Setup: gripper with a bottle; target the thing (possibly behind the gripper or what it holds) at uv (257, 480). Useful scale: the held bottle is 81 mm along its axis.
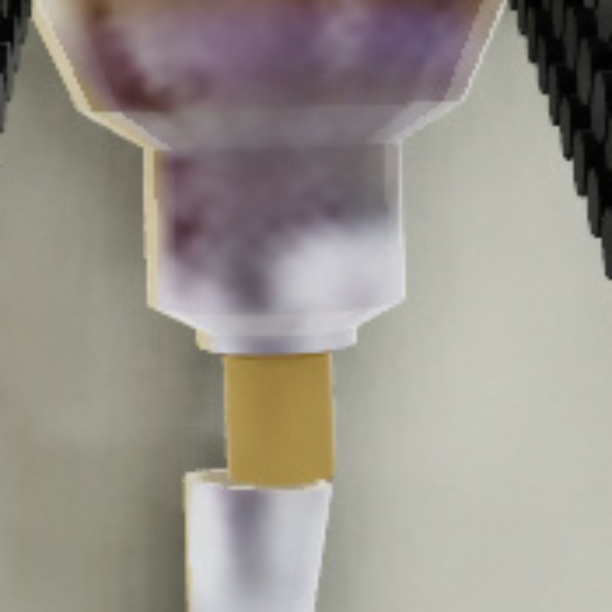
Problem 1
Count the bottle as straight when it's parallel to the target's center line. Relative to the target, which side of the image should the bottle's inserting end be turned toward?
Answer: Left
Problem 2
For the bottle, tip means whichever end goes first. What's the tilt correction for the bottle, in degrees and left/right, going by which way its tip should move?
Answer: 5° left
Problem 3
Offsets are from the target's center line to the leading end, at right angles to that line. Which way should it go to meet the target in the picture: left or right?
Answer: Left
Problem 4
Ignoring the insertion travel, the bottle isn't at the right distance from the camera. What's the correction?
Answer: Move it farther from the camera.
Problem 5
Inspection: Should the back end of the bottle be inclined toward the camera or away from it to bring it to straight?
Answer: The back end should be inclined 4° away from the camera.
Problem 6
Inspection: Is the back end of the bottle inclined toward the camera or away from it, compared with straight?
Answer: The back end is inclined 4° toward the camera.
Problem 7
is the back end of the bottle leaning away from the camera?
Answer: no
